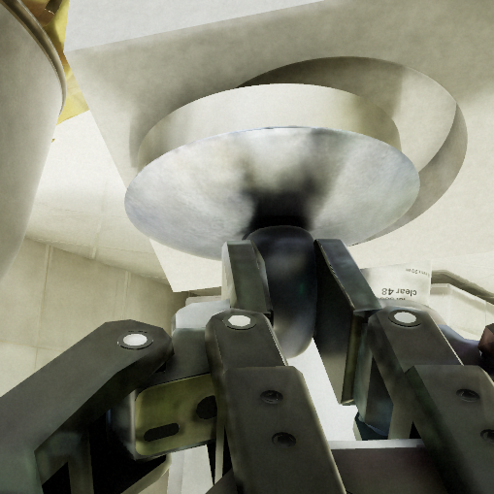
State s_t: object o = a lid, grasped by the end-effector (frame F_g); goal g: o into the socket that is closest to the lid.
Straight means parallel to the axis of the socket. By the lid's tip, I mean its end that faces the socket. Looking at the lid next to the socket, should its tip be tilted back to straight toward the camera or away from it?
Its tip should be tilted back away from the camera.
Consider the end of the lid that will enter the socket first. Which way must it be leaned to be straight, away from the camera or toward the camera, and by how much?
Away from the camera, 13°
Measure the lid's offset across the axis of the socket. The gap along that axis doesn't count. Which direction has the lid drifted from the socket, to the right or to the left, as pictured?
It has drifted to the left.
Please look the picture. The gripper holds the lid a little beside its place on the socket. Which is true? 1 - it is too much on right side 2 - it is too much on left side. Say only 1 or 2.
2
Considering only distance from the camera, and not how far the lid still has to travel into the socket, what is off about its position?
It is too close to the camera
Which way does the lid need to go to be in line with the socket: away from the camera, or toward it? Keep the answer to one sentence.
It needs to go away from the camera.
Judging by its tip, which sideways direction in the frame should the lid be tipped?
Left
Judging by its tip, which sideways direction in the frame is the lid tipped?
Right
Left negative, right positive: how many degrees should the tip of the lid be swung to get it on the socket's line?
-2°
